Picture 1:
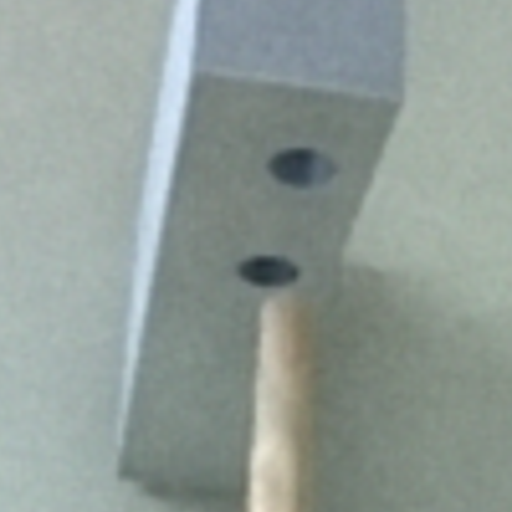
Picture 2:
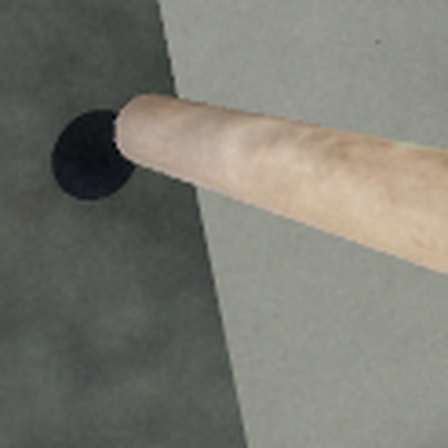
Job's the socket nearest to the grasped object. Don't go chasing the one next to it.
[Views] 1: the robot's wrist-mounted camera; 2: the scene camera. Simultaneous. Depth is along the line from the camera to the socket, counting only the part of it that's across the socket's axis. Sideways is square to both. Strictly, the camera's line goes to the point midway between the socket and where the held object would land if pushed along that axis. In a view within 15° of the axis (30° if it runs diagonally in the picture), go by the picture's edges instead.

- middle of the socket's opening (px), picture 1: [268, 272]
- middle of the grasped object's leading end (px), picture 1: [287, 307]
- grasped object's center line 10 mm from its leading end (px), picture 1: [284, 393]
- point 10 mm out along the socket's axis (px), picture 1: [263, 360]
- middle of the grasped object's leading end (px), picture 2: [146, 128]
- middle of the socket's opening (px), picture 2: [96, 155]
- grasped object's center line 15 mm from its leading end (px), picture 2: [248, 156]
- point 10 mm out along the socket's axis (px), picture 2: [160, 191]
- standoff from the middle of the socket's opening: 5.3 mm
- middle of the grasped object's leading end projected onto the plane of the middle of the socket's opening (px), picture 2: [112, 111]
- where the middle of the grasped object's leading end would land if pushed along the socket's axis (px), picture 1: [290, 261]

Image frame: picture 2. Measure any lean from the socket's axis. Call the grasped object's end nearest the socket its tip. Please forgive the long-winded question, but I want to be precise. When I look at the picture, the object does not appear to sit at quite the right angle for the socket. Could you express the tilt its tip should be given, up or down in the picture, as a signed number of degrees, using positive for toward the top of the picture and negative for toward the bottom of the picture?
+4°

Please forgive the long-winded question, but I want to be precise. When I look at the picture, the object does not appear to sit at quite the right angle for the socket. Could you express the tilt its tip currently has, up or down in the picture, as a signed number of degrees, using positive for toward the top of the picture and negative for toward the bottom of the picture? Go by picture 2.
-4°

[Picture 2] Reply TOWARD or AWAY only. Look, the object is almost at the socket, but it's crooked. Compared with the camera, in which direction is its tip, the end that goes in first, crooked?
AWAY

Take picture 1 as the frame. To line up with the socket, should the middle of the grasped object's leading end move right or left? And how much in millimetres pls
1.9 mm left
